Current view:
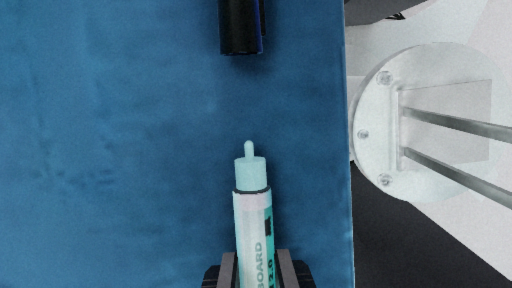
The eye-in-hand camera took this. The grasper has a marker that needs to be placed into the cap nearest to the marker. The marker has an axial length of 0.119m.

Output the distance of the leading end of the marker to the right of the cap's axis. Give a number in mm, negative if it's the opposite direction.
+0.3
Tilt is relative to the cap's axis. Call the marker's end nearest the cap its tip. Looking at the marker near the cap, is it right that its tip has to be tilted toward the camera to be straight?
Yes
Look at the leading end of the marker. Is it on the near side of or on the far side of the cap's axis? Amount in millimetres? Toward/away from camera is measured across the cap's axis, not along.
Unclear from this view: probably between 15.0 mm to the near side and 8.0 mm to the far side. I'd look again from closer, or from another side.
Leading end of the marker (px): (248, 140)
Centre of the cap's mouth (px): (241, 54)
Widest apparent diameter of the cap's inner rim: 37 px
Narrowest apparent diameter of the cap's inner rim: 3 px
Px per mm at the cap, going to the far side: 0.2
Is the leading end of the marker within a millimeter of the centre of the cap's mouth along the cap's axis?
No
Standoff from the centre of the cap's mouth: 33.5 mm
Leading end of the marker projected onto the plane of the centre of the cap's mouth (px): (242, 53)
